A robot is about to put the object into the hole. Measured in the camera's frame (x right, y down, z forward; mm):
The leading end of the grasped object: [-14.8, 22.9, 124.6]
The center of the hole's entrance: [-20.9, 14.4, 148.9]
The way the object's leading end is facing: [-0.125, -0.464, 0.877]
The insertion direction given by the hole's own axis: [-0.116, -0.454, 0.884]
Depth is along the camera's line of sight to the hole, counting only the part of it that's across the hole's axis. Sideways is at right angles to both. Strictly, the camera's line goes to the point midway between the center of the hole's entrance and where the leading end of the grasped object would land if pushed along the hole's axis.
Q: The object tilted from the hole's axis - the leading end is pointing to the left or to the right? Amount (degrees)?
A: 1° left
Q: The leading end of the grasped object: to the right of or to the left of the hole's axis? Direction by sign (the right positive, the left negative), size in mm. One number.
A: 3
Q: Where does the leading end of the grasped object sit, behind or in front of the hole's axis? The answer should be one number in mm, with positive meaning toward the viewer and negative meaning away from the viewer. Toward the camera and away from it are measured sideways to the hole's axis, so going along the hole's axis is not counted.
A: 4
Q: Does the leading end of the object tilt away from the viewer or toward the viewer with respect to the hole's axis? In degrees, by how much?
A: 1° toward
